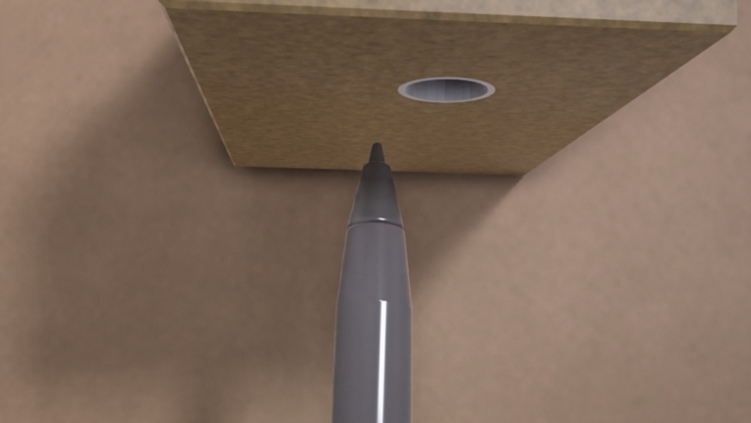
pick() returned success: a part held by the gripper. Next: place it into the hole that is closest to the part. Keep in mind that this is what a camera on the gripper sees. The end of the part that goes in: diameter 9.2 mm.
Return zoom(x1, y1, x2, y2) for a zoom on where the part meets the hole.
zoom(160, 0, 570, 410)
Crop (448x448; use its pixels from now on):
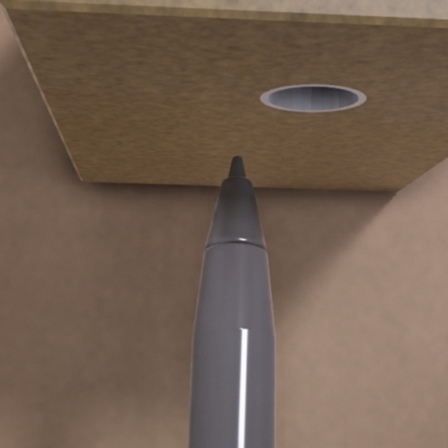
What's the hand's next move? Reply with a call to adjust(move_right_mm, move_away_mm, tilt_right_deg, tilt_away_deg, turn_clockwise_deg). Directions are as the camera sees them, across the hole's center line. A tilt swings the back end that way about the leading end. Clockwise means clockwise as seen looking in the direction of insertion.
adjust(8.6, -5.0, 0, 13, 0)
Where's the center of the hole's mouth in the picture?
(313, 98)
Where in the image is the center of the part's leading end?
(237, 155)
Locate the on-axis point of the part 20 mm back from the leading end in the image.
(234, 321)
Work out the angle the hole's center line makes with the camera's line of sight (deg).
75.0
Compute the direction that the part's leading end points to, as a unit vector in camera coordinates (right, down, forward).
[0.02, -0.94, 0.34]
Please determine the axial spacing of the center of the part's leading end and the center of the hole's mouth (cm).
0.56
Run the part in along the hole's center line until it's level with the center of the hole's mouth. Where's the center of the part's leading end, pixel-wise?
(238, 109)
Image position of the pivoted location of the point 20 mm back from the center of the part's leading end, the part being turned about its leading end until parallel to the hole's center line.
(234, 326)
